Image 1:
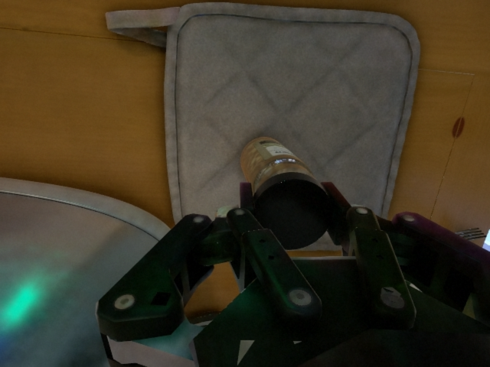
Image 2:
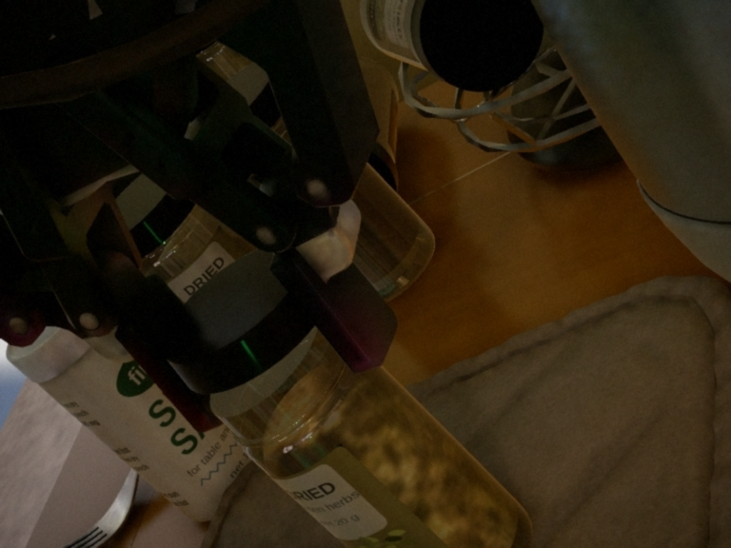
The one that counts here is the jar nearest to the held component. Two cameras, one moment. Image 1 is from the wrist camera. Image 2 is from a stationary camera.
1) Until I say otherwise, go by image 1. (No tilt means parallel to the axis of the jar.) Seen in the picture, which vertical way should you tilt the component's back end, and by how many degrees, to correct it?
Up, 3°

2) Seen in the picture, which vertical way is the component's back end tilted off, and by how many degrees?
Down, 3°

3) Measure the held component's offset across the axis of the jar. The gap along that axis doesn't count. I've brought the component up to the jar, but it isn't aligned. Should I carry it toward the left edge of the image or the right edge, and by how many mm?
The right edge, 2 mm

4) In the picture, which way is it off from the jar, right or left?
left

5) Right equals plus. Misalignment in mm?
-2 mm

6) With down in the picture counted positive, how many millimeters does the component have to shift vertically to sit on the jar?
-4 mm

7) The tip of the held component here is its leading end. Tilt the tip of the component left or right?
Left

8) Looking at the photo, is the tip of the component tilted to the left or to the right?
To the right.
